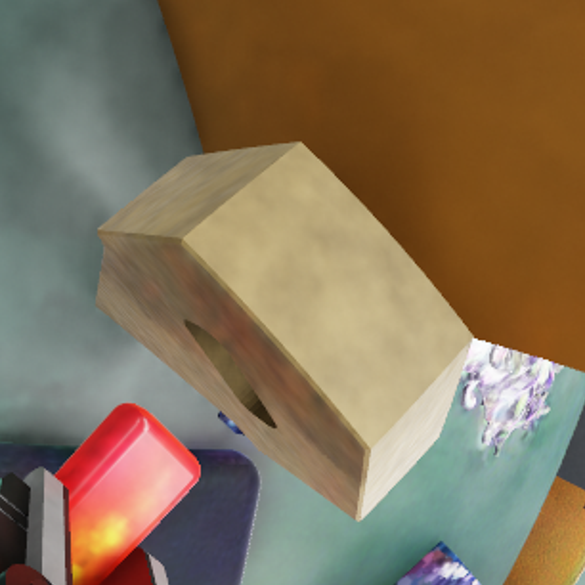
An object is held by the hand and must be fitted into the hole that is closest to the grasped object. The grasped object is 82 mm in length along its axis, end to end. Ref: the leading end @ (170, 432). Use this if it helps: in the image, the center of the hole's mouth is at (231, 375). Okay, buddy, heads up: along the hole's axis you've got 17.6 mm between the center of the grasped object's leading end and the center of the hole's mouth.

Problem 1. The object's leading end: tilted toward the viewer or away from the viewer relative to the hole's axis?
toward
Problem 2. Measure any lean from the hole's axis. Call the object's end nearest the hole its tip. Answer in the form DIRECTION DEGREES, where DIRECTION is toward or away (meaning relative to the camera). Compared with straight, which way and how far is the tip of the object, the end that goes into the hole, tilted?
toward 3
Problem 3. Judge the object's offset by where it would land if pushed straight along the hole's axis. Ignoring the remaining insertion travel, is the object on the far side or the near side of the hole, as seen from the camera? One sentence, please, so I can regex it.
It is on the far side.
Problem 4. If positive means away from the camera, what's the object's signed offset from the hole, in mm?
+3.8 mm
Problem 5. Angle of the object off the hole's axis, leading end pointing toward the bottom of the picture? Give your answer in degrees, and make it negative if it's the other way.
-5
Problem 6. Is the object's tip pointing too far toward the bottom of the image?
No
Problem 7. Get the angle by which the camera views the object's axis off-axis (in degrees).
88
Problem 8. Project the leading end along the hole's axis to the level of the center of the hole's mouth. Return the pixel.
(228, 378)
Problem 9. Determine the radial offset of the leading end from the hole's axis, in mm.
3.8
